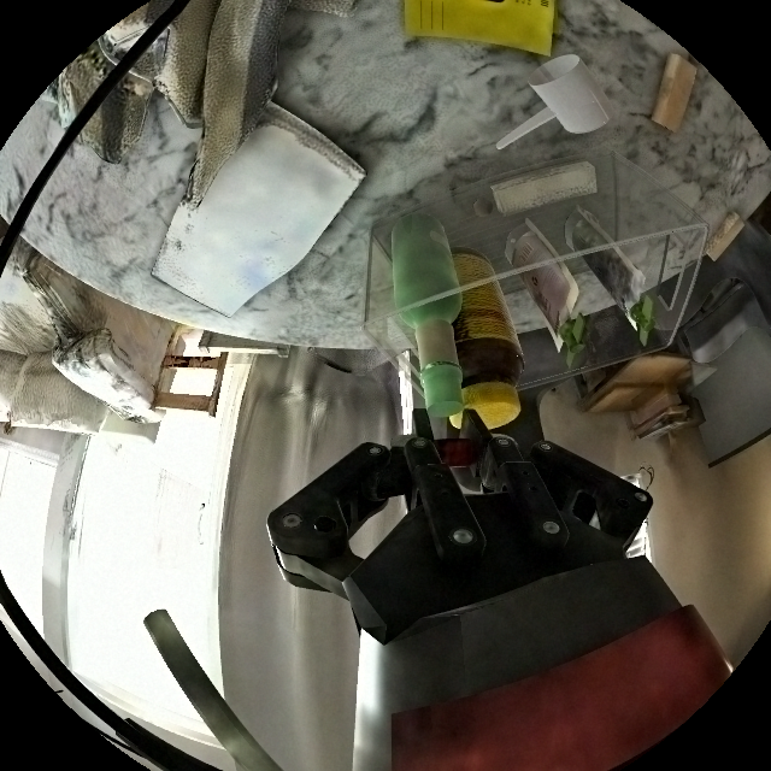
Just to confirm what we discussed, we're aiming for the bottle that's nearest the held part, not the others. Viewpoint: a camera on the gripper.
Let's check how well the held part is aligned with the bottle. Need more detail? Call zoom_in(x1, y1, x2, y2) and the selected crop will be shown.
zoom_in(390, 370, 520, 500)
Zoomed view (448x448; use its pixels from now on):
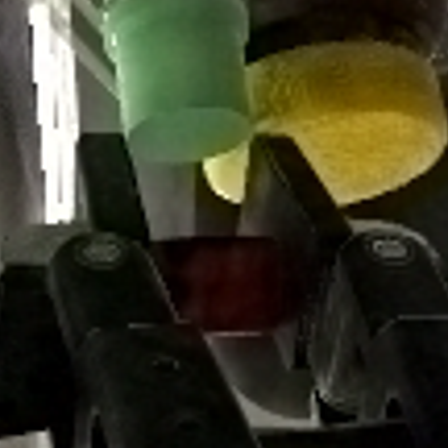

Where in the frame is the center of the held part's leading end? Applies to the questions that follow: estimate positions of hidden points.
(198, 244)

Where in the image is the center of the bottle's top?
(189, 136)

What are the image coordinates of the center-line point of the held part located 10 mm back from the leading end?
(200, 312)

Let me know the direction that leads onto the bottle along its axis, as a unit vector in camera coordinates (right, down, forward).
[-0.02, -0.86, 0.51]

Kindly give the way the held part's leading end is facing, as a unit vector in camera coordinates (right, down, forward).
[0.00, -0.96, 0.27]

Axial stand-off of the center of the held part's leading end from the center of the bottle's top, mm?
23.5 mm

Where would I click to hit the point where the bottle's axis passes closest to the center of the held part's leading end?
(204, 270)

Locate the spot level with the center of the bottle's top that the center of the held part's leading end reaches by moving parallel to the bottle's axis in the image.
(182, 102)

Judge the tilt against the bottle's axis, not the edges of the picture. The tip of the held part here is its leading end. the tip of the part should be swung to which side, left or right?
left

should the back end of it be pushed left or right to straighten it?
right

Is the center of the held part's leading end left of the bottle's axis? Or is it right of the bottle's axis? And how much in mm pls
0.5 mm left

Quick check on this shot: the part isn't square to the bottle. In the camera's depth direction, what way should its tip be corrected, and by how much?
Away from the camera, 14°

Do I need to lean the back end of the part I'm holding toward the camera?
Yes.

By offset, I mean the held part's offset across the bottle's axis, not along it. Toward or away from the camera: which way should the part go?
Away from the camera

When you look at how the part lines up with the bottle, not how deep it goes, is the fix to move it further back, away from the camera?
Yes
